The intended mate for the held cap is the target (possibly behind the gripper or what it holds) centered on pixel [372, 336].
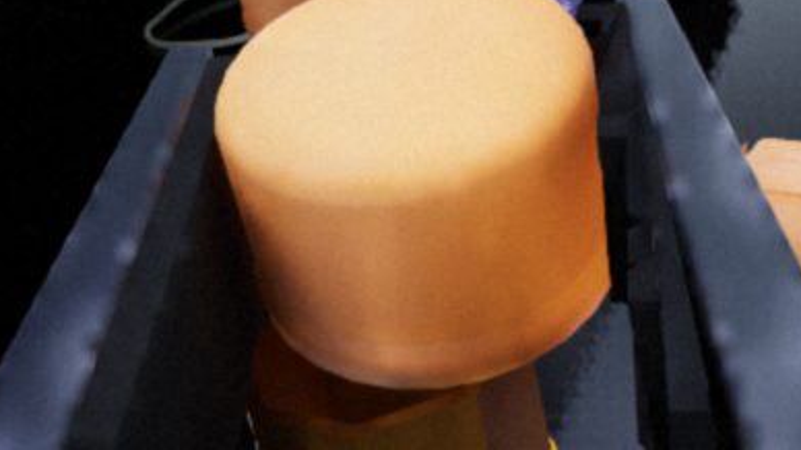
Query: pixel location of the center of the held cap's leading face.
[436, 244]
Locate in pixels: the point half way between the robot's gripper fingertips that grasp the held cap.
[423, 123]
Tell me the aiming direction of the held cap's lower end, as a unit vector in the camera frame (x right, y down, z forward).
[0.22, 0.83, 0.52]
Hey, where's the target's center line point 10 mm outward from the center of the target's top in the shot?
[347, 232]
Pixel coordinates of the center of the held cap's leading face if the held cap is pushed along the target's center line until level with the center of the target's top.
[448, 302]
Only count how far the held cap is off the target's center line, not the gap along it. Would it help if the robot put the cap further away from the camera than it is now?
No
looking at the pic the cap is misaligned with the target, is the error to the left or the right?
to the right
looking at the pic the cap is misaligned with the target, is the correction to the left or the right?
to the left
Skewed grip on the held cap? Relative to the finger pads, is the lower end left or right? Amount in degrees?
2° right
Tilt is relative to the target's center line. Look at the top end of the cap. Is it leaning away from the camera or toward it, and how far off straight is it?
Toward the camera, 14 degrees
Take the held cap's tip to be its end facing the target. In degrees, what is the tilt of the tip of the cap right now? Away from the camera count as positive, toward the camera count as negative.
+14°
